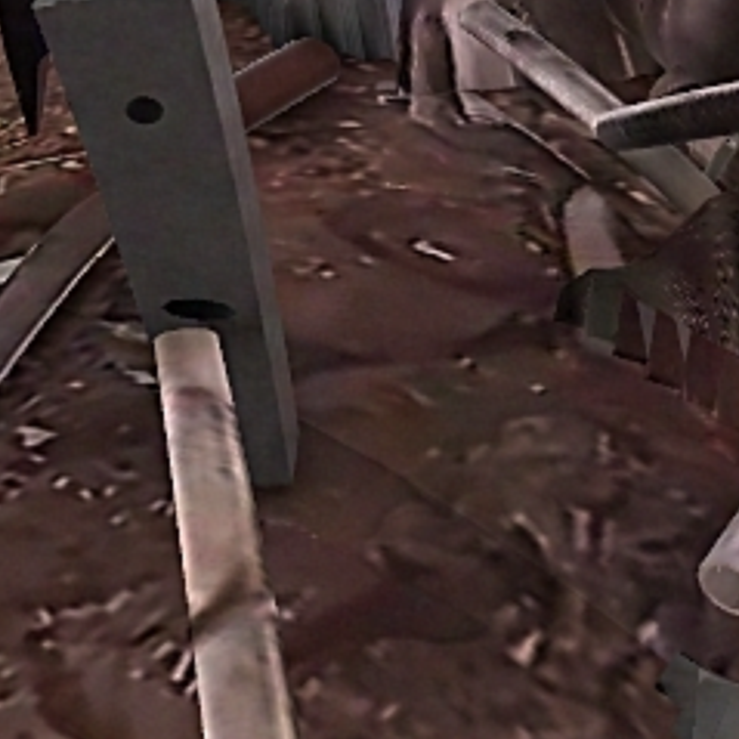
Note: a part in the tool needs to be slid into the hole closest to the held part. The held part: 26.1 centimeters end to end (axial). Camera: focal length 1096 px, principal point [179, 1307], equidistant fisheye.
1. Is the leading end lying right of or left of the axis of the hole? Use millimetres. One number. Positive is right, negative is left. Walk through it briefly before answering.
Leading end at [185, 336], hole at [199, 309]
Gap along the axis ≈ 11.3 mm
Pushed straight in, it lands at [191, 308]
Its miss has a component of 7.9 px left
Scale that way ≈ 4.4 px/mm
Offset = 7.9 / 4.4 = 1.8 mm
So: -1.8
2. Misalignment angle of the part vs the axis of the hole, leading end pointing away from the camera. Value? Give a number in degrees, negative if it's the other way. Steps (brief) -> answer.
Leading end at [185, 336]
50 mm back along its center line: [204, 440]
If it were straight, that would be at [154, 482]
The difference has a component of 41.7 px towards the camera
At about 3.15 px/mm, that's 41.7 / 3.15 = 13.2 mm
Its tail end leans asin(13.2 / 50) = 15° that way, so its leading end points away from the camera
So: 15
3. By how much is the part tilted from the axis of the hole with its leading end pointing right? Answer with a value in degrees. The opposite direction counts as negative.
-9
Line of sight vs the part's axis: 27°
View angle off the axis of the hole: 39°
